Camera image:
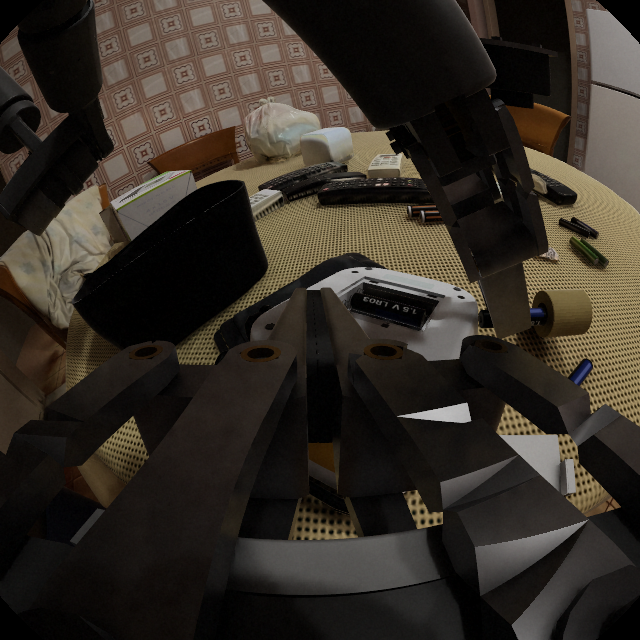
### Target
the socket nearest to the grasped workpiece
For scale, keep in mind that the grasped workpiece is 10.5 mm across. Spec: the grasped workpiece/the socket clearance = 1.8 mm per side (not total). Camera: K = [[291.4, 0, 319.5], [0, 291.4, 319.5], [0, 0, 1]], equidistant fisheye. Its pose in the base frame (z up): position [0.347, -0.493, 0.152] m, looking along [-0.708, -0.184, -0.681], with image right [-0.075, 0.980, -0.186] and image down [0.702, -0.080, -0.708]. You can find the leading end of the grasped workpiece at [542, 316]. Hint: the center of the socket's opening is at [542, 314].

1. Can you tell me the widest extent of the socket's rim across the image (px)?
23
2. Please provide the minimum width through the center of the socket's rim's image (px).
11
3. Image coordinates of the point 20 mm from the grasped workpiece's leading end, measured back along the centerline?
[515, 317]
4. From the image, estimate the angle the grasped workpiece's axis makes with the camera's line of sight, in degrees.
58
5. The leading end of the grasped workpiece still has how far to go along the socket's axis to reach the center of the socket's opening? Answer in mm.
2.1 mm
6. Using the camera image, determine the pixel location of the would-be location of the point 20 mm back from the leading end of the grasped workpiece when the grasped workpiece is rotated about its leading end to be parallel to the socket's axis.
[515, 318]
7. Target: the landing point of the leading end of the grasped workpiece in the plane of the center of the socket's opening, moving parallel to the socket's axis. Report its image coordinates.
[545, 316]
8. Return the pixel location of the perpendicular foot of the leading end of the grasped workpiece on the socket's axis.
[539, 314]
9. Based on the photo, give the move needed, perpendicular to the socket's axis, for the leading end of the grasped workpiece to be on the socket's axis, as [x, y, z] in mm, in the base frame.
[-4.0, 0.2, -2.0]
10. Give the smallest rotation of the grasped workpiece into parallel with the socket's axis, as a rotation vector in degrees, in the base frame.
[1, 0, 0]
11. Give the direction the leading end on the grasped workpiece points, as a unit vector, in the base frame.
[0.05, 1.00, -0.01]
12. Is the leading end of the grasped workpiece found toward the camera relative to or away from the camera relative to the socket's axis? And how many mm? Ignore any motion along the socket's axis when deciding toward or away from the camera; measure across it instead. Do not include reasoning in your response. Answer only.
4.2 mm toward
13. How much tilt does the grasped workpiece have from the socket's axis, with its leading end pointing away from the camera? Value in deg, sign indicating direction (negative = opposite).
1
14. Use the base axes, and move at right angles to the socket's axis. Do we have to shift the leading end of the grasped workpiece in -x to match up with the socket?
Yes
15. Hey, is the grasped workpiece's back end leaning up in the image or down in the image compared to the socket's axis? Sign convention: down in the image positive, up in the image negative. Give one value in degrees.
0
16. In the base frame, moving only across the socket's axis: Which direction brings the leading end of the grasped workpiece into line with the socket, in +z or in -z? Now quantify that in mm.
2.0 mm -z
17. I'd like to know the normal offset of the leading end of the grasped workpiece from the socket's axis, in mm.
4.5
